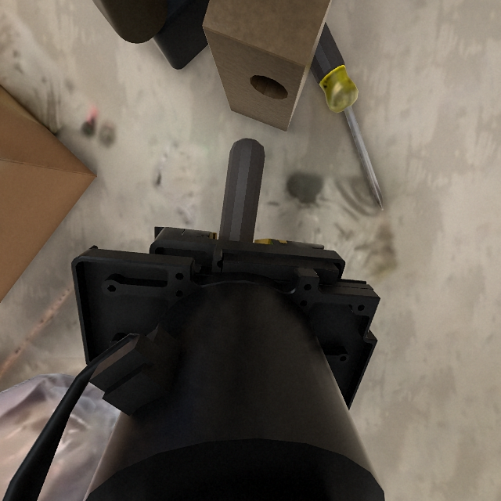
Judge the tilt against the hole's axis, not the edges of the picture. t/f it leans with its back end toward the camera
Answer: true
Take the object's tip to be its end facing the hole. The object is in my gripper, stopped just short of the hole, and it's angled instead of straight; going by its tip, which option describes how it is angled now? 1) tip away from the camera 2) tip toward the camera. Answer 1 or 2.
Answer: 1
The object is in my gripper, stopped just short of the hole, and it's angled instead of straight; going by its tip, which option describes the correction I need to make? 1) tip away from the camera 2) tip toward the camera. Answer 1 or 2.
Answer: 2
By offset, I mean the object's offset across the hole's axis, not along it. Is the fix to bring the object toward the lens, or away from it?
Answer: Toward the lens, 4 mm.
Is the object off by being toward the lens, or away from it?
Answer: Away from the lens, 4 mm.
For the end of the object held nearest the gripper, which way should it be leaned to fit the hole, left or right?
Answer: left
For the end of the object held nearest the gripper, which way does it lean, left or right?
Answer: right
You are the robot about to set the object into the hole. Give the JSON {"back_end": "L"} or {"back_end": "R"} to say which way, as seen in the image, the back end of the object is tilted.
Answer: {"back_end": "R"}
